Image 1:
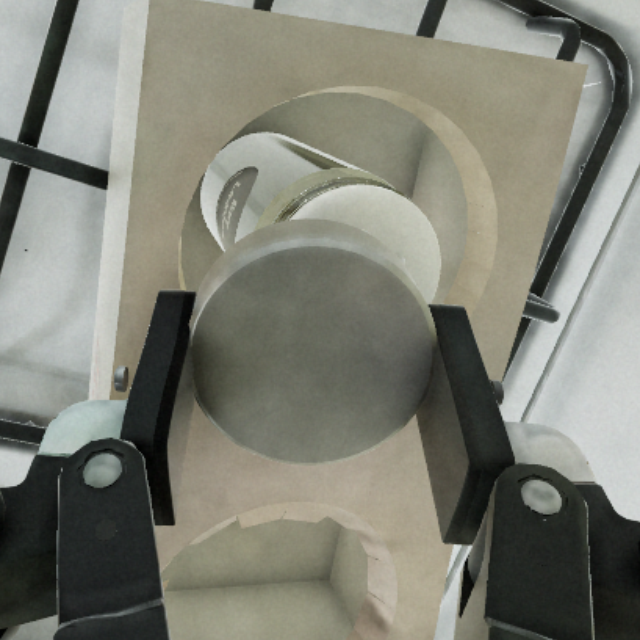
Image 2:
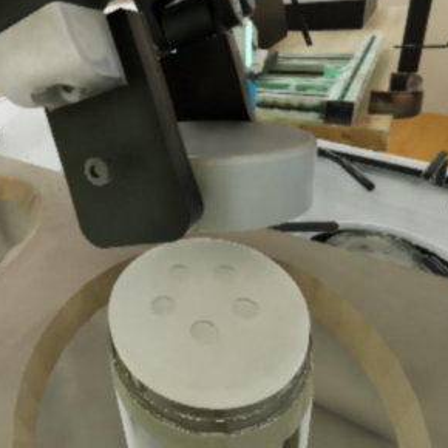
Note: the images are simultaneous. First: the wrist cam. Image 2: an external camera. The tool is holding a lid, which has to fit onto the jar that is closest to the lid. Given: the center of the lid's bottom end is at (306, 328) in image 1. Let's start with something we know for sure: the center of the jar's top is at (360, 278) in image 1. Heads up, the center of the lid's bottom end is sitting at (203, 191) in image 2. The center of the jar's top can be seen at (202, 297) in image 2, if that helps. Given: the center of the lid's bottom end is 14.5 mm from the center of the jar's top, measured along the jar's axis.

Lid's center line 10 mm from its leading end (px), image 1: (309, 352)
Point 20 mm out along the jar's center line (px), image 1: (399, 311)
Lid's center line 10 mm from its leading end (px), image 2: (203, 148)
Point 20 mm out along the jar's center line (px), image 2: (197, 216)
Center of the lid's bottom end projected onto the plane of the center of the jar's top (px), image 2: (206, 242)
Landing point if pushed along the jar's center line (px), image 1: (286, 302)

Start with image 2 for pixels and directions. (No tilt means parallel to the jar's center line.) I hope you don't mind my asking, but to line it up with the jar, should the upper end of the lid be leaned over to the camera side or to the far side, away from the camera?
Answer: Camera side

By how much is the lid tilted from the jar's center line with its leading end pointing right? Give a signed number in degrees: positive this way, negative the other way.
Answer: -3

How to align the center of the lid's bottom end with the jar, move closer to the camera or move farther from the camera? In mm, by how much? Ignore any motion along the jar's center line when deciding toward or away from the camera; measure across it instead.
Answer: Closer, 17 mm
